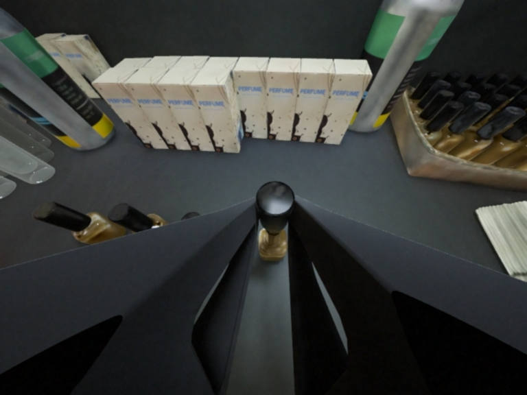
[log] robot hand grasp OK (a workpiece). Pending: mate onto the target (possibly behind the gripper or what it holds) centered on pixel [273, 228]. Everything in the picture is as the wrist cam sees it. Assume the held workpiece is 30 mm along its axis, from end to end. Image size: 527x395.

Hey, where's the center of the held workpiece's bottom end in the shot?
(273, 218)
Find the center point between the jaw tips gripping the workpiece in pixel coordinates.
(274, 207)
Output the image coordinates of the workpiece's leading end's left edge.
(259, 217)
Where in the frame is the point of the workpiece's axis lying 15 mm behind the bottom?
(274, 209)
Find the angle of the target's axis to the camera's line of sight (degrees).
20
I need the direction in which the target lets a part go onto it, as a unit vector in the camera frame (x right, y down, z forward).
[0.03, 0.52, 0.86]
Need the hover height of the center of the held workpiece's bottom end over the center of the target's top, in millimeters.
24
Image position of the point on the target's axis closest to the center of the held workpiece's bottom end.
(274, 213)
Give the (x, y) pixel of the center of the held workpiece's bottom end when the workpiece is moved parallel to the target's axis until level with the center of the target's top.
(272, 232)
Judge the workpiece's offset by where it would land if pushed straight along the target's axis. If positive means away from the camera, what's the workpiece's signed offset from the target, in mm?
-3 mm
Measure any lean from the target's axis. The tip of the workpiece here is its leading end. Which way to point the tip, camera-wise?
Toward the camera.
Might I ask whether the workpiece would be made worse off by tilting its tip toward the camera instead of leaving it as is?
No
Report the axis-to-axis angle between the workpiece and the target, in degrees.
7
